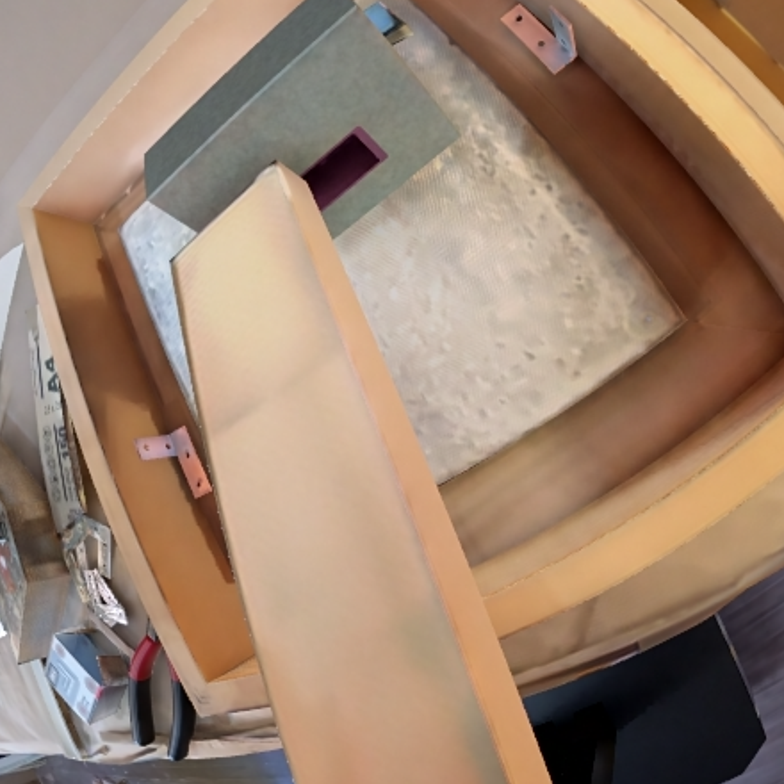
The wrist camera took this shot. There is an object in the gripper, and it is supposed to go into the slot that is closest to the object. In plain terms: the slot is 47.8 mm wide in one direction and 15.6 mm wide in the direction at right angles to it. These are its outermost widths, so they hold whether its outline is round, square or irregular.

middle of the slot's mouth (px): [311, 194]
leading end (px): [235, 222]
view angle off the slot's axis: 40 degrees
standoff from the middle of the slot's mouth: 10 mm
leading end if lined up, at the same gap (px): [320, 213]
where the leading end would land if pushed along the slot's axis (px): [230, 201]
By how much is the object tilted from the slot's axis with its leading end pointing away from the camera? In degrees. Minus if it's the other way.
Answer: -3
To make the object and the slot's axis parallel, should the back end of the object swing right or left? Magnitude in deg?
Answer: left, 1 degree
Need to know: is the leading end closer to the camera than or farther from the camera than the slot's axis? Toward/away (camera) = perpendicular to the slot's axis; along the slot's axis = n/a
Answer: closer
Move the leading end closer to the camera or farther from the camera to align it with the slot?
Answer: farther
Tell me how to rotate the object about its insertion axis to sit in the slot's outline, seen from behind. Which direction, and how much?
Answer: Clockwise, 2 degrees
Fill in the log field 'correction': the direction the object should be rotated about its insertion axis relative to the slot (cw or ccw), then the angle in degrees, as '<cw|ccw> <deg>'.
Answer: cw 2
